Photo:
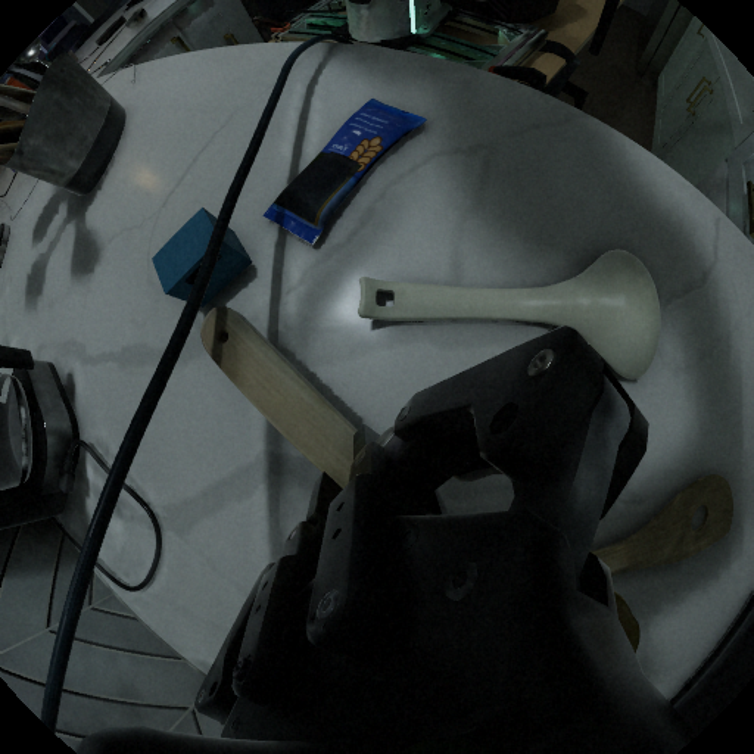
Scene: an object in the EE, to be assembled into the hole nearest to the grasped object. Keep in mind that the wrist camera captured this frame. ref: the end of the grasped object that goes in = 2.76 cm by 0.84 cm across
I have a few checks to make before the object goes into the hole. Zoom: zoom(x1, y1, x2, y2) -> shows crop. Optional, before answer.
zoom(110, 190, 400, 480)
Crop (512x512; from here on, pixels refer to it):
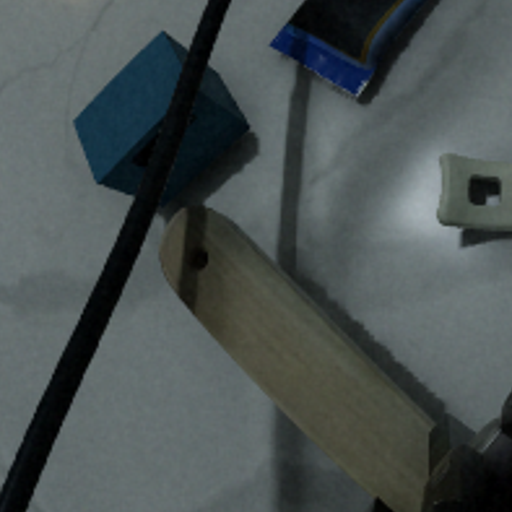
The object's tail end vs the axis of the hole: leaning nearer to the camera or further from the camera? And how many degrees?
11° nearer
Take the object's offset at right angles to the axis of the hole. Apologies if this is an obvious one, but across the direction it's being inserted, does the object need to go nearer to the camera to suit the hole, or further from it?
further
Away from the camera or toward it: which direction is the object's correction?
Away from the camera.
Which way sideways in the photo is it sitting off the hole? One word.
left
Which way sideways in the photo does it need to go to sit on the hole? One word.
right
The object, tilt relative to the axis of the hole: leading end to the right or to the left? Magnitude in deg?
10° left
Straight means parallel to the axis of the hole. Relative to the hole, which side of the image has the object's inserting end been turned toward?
Left
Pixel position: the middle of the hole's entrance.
(163, 139)
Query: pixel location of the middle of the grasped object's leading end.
(175, 224)
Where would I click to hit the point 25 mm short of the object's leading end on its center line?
(216, 270)
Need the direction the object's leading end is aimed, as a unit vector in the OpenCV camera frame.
[-0.73, -0.64, 0.24]
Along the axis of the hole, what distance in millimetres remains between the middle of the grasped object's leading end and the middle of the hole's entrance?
40 mm
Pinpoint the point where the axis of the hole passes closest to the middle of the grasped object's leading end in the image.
(205, 220)
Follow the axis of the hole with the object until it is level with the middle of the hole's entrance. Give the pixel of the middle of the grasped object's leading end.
(135, 140)
